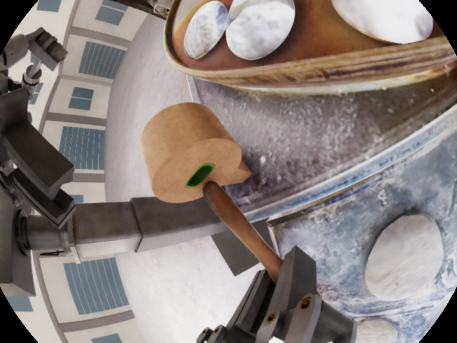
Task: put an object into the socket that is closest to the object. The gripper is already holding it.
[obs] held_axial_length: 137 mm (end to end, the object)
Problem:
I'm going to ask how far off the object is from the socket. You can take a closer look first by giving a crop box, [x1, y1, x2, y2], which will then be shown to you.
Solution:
[160, 130, 280, 250]
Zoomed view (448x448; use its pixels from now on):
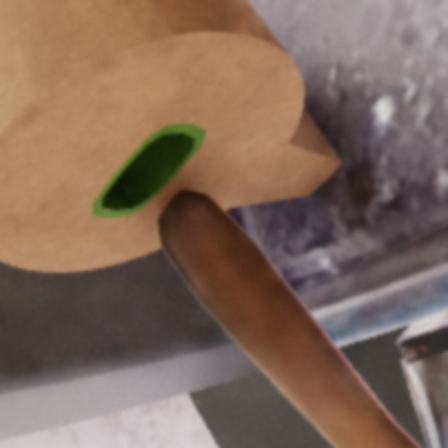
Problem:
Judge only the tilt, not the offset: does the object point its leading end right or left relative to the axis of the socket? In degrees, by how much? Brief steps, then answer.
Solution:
Leading end at (170, 202)
50 mm back along its center line: (310, 370)
If it were straight, that would be at (274, 393)
The difference has a component of 43.1 px right
At about 4.82 px/mm, that's 43.1 / 4.82 = 8.9 mm
Its rear end leans asin(8.9 / 50) = 10° that way, so its leading end points left
Answer: 10 deg left
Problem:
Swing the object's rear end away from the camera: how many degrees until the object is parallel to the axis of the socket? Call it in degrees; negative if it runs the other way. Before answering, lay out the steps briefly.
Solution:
If it were straight, the object would be seen about 63° from end-on
It's seen about 66° from end-on
Its rear end leans 66 - 63 = 3° away from the camera, so its leading end points towards the camera
Answer: -3
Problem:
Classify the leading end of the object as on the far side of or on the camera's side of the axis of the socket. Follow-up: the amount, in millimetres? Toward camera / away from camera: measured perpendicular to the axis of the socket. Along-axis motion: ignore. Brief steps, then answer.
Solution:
Leading end at (170, 202), socket at (147, 173)
Gap along the axis ≈ 1.1 mm
Pushed straight in, it lands at (168, 199)
Its miss has a component of 32.2 px away from the camera
Scale that way ≈ 2.18 px/mm
Offset = 32.2 / 2.18 = 14.8 mm
Answer: 14.8 mm to the far side
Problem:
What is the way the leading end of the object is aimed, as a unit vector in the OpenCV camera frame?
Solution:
[-0.63, -0.68, 0.38]
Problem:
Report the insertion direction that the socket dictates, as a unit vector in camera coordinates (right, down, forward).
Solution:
[-0.47, -0.75, 0.46]
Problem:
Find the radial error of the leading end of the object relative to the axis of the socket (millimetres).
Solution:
14.8
